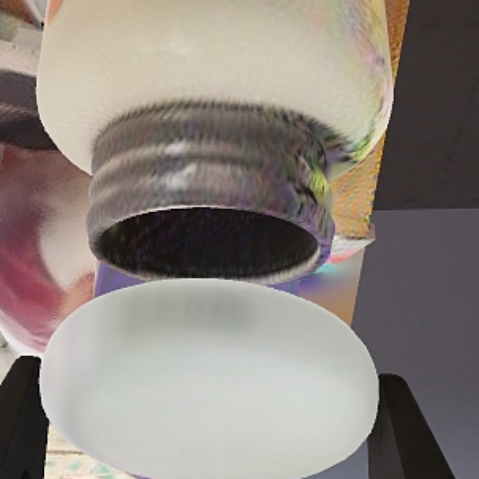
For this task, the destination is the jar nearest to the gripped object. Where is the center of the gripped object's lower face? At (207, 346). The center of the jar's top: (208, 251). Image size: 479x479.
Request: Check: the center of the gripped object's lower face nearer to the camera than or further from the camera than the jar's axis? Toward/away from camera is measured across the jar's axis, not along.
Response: nearer
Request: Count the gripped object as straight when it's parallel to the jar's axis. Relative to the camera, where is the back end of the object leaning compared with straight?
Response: Toward the camera
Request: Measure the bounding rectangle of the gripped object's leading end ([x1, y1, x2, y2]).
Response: [63, 269, 356, 404]
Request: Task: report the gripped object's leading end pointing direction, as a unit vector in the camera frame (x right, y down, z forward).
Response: [0.08, -0.76, 0.64]
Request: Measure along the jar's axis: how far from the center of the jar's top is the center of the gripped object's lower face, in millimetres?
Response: 24.6 mm
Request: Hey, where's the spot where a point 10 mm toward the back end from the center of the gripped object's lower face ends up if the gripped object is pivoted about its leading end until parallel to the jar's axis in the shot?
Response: (206, 411)
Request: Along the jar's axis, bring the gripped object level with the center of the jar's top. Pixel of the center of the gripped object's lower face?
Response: (210, 203)
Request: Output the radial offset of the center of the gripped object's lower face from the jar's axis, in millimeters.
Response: 23.4
